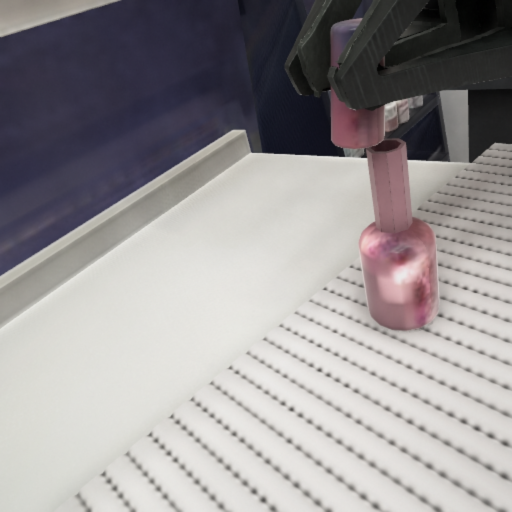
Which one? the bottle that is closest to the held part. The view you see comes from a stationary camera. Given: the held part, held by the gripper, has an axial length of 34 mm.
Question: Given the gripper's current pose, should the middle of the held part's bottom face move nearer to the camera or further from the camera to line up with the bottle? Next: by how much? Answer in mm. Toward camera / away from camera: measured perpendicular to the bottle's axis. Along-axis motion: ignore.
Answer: further, 5 mm
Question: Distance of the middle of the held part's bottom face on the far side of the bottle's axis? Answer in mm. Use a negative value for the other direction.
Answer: -5
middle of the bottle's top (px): [385, 145]
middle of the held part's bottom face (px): [357, 140]
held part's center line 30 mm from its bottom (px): [357, 36]
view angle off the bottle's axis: 68.1°
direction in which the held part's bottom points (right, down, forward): [0.12, 0.83, 0.54]
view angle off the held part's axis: 69.3°
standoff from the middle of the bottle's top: 5 mm
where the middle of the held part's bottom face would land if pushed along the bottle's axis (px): [360, 156]
